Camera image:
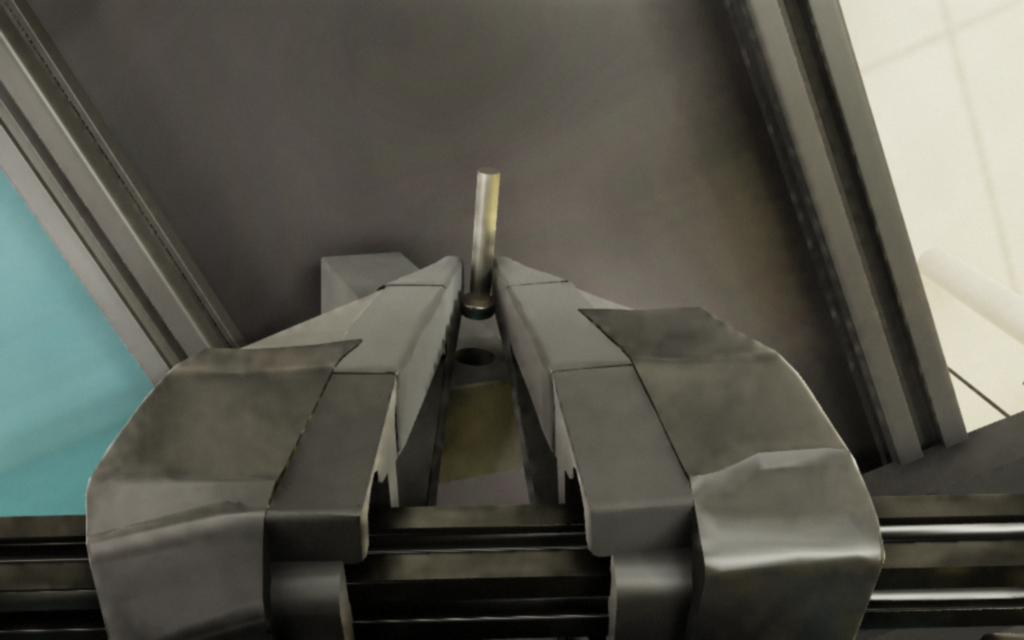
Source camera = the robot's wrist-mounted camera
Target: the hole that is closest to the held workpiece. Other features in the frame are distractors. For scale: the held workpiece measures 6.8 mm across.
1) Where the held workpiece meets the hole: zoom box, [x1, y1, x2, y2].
[310, 110, 630, 430]
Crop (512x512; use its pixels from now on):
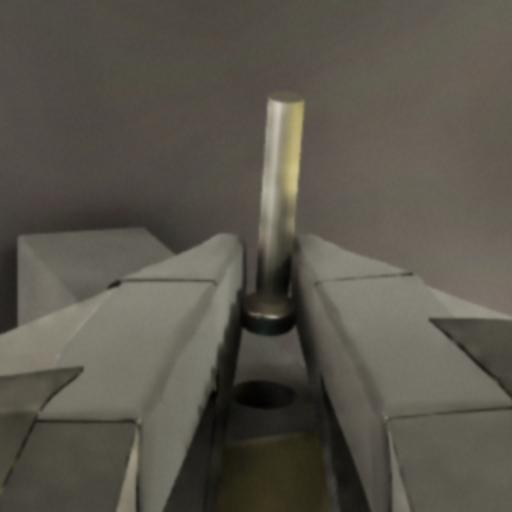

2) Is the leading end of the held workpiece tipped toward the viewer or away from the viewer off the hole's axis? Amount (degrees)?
away, 7.0°

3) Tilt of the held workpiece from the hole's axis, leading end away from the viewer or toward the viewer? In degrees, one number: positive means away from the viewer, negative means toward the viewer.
7.0
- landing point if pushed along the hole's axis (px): (261, 403)
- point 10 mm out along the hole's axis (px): (268, 320)
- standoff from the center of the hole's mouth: 0.0105 m
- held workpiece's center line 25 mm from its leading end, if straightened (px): (281, 120)
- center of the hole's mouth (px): (263, 394)
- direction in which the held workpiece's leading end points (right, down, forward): [-0.08, 0.87, 0.48]

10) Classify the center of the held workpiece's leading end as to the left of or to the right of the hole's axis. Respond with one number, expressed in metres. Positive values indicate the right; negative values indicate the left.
-0.0001

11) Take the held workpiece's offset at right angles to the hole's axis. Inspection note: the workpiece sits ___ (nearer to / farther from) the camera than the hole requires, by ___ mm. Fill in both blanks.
Nearer to, 2.7 mm

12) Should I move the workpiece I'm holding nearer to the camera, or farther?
I should move it farther.
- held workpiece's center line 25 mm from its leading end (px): (281, 128)
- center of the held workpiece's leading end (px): (267, 324)
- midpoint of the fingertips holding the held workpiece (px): (268, 257)

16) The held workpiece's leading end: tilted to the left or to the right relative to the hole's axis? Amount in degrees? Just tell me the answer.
0.0°
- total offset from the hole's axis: 0.0027 m
